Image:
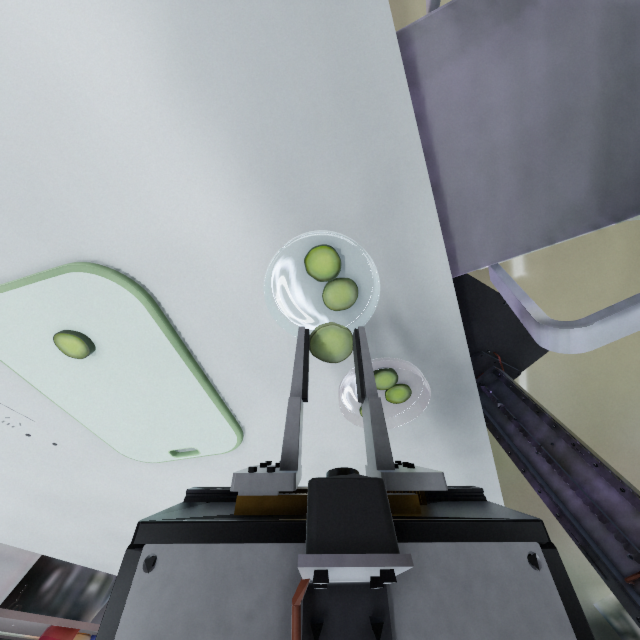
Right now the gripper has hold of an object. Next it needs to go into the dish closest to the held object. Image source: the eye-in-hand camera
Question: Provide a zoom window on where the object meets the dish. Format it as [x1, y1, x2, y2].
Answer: [160, 160, 440, 440]
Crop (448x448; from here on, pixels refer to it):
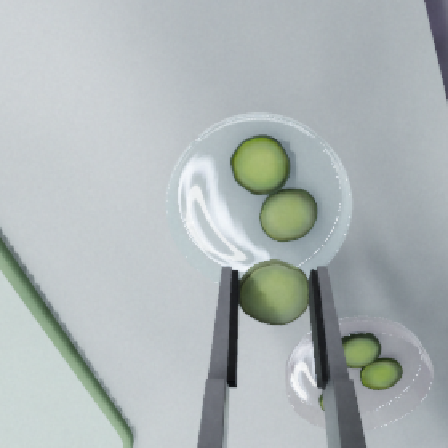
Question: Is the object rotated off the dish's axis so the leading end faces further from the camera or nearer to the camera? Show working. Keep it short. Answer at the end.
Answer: If it were straight, the object would be seen about 34° from end-on
It's seen about 24° from end-on
Its tail end leans 34 - 24 = 10° nearer to the camera, so its leading end points further from the camera
=> further
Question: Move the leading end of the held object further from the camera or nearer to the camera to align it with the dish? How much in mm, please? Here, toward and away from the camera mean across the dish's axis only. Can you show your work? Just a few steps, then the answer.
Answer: Leading end at [272, 290], dish at [258, 216]
Gap along the axis ≈ 37.2 mm
Pushed straight in, it lands at [270, 252]
Its miss has a component of 35.9 px further from the camera
Scale that way ≈ 1.68 px/mm
Offset = 35.9 / 1.68 = 21.4 mm
=> 21.4 mm nearer
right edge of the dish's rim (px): [348, 212]
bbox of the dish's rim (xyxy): [169, 120, 348, 290]
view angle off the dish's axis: 21 degrees
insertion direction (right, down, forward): [0.01, -0.48, 0.88]
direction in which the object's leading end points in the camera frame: [-0.01, -0.31, 0.95]
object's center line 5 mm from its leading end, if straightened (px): [273, 296]
